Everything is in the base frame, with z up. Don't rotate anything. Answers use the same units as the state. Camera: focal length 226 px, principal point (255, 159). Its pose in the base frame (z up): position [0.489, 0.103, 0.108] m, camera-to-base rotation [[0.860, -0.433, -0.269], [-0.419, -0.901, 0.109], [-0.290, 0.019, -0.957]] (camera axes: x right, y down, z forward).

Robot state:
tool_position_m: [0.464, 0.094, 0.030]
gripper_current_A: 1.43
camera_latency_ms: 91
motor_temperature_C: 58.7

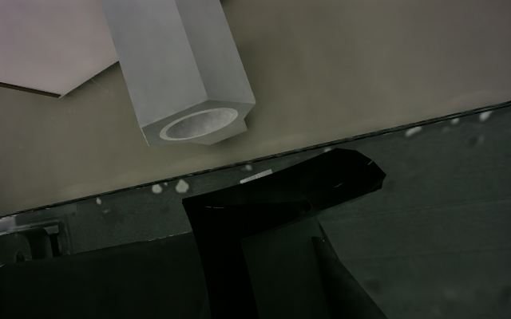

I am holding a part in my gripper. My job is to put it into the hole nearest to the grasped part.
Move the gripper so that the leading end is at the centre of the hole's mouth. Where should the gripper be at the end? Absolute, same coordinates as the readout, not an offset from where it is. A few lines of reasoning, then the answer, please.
Now at [0.464, 0.094, 0.030]
Move by [-0.009, 0.024, 0.005]
x: 0.464 - 0.009 = 0.455
y: 0.094 + 0.024 = 0.118
z: 0.030 + 0.005 = 0.035
Answer: [0.455, 0.118, 0.035]
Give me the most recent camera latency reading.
91 ms
